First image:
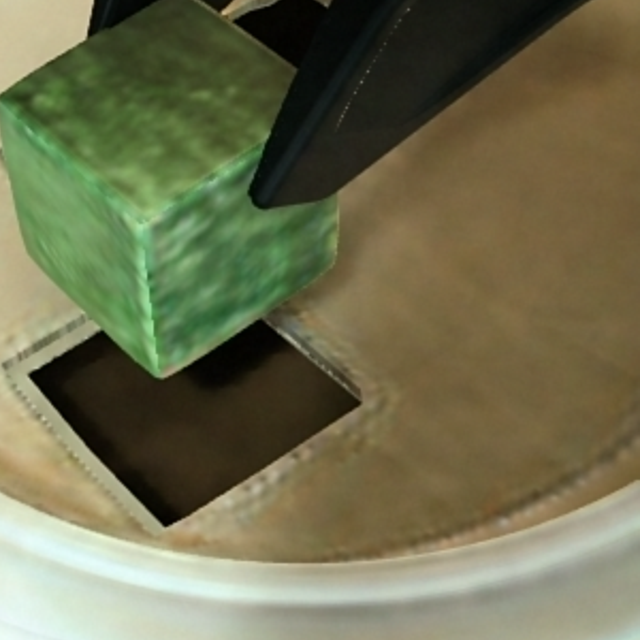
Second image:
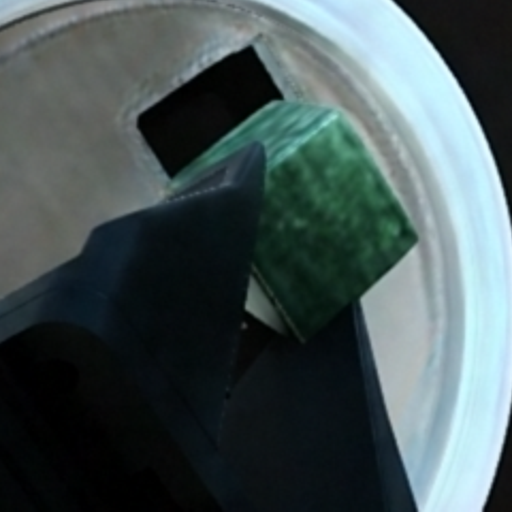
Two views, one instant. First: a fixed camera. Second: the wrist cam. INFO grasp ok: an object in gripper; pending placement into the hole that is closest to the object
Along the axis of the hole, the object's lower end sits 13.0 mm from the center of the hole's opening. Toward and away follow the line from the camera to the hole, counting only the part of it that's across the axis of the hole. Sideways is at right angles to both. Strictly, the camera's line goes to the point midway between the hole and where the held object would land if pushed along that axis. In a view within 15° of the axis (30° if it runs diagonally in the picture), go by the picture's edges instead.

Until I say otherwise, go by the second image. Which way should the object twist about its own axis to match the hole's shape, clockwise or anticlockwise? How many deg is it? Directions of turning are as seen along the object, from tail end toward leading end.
clockwise, 1 degree

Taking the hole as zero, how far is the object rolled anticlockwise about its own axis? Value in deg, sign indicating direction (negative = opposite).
1

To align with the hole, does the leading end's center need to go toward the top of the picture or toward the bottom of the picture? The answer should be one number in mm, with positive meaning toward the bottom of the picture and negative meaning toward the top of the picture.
-9.8

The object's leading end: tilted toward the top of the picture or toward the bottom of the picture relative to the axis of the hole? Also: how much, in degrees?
down, 1 degree

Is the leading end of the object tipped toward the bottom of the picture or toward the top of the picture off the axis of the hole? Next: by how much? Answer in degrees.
down, 1 degree
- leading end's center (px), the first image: (177, 261)
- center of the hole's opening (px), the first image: (177, 382)
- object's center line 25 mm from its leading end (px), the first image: (163, 122)
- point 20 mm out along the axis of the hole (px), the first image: (164, 282)
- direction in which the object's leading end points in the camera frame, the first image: [0.17, 0.61, 0.77]
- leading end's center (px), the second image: (256, 200)
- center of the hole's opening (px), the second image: (240, 143)
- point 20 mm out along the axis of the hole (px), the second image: (280, 155)
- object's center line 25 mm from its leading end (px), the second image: (312, 221)
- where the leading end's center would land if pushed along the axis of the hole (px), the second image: (232, 189)
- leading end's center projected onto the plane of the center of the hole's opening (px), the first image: (185, 325)
